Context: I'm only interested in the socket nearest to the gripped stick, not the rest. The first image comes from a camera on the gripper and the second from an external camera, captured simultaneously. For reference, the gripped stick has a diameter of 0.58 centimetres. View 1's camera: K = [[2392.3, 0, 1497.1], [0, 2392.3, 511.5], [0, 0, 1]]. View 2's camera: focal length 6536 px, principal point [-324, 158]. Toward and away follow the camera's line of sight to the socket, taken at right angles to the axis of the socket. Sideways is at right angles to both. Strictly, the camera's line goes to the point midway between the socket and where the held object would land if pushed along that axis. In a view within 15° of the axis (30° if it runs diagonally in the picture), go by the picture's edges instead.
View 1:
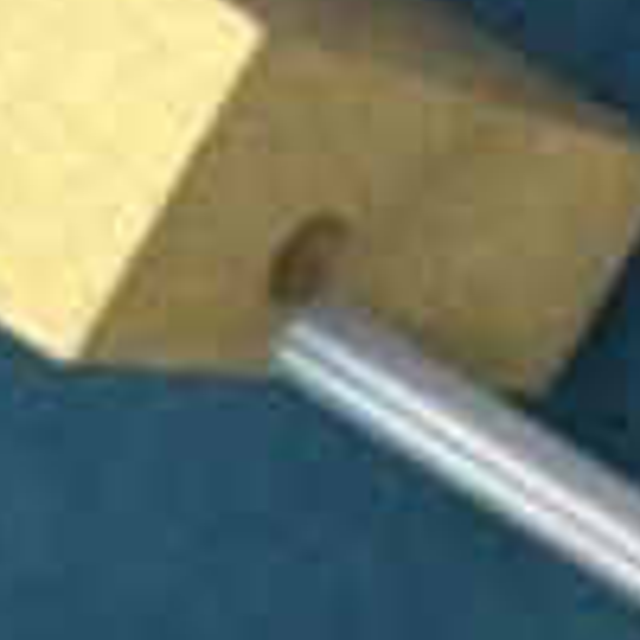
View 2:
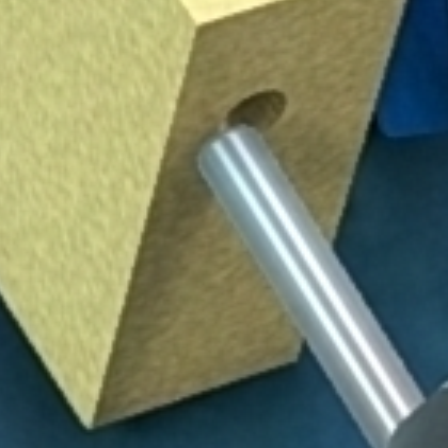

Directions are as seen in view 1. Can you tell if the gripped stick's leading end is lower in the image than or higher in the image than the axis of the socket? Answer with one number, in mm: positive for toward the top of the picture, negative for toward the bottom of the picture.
-4.0

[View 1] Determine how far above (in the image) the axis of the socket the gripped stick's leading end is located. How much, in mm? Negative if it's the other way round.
-4.0
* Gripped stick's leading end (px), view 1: [297, 327]
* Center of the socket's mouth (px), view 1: [307, 257]
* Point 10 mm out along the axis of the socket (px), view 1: [438, 341]
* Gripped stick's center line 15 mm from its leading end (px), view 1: [500, 457]
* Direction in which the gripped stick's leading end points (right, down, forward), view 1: [-0.84, -0.54, 0.00]
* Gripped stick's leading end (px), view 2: [224, 143]
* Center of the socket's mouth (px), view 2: [252, 116]
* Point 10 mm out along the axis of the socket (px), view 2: [310, 201]
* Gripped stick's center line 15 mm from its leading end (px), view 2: [307, 277]
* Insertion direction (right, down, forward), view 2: [-0.44, -0.72, 0.54]
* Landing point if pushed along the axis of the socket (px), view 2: [213, 126]
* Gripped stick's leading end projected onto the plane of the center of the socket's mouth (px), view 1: [271, 311]

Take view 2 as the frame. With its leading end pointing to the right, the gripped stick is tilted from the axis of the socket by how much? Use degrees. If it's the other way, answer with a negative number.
+2
